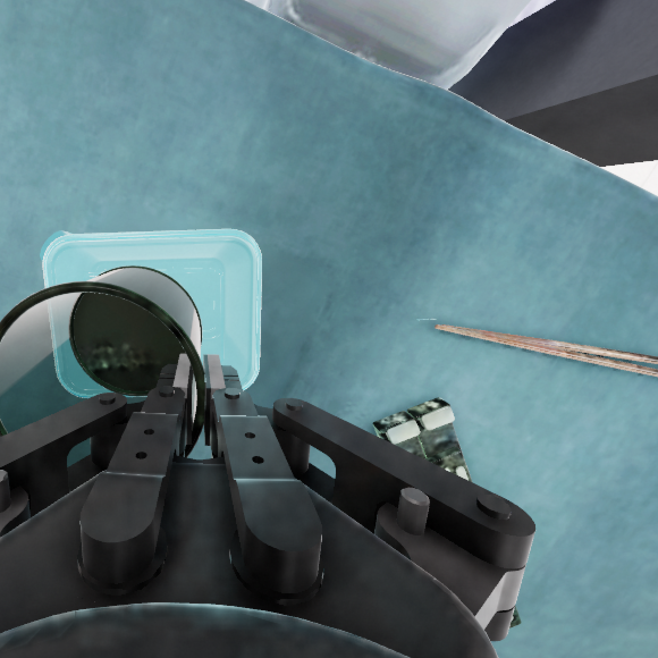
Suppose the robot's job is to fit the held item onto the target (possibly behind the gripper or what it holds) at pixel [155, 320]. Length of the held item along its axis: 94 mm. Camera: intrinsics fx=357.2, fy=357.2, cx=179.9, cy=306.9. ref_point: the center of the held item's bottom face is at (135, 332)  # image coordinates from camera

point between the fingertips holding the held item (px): (198, 381)
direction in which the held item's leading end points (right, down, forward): [0.06, -0.20, 0.98]
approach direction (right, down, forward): [0.01, -0.25, 0.97]
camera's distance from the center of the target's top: 24.0 cm

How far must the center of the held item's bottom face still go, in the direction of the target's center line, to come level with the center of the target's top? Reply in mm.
Can't tell exactly from this far: about 0 to 19 mm. A closer look would help.
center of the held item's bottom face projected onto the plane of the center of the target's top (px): (137, 326)

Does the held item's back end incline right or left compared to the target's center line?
left

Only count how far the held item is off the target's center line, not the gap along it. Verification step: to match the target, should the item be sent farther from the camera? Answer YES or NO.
NO

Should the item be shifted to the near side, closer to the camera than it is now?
Yes

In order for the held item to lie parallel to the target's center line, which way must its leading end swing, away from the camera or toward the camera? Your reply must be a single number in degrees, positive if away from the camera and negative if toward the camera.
-1

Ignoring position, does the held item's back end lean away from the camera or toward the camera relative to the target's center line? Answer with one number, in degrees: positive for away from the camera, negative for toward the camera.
-1
